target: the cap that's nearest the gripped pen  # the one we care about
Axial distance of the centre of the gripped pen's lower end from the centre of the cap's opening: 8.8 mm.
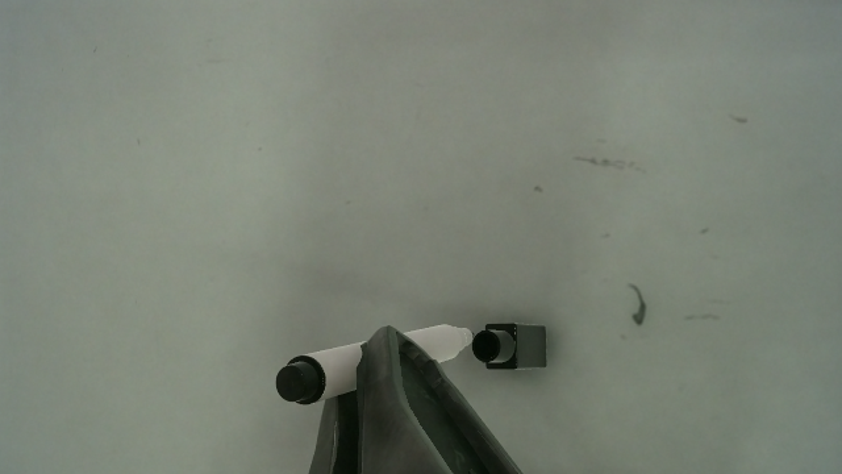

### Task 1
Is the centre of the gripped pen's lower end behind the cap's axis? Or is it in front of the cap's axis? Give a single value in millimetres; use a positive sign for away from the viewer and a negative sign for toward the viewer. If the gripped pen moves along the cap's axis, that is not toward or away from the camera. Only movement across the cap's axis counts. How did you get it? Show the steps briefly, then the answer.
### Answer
Leading end at (471, 334), cap at (485, 346)
Gap along the axis ≈ 8.8 mm
Pushed straight in, it lands at (485, 335)
Its miss has a component of 0.4 px away from the viewer
Scale that way ≈ 3.12 px/mm
Offset = 0.4 / 3.12 = 0.1 mm
Answer: 0.1

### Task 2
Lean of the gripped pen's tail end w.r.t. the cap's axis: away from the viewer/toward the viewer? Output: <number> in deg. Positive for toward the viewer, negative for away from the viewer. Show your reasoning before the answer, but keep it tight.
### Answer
Leading end at (471, 334)
50 mm back along its center line: (389, 357)
If it were straight, that would be at (371, 331)
The difference has a component of 16.9 px toward the viewer
At about 3.7 px/mm, that's 16.9 / 3.7 = 4.6 mm
Its tail end leans asin(4.6 / 50) = 5° that way, so its leading end points away from the viewer
Answer: 5

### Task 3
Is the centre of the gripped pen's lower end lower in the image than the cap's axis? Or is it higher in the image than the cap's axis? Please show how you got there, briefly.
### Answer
Leading end at (471, 334), cap at (485, 346)
Gap along the axis ≈ 8.8 mm
Pushed straight in, it lands at (485, 335)
Its miss has a component of 10.8 px toward the top of the picture
Scale that way ≈ 3.5 px/mm
Offset = 10.8 / 3.5 = 3.1 mm
Answer: higher
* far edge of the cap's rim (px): (474, 345)
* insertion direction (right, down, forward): [0.51, 0.12, 0.85]
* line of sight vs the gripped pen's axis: 23°
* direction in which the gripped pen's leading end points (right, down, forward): [0.43, 0.01, 0.90]
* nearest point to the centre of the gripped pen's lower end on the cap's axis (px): (472, 346)
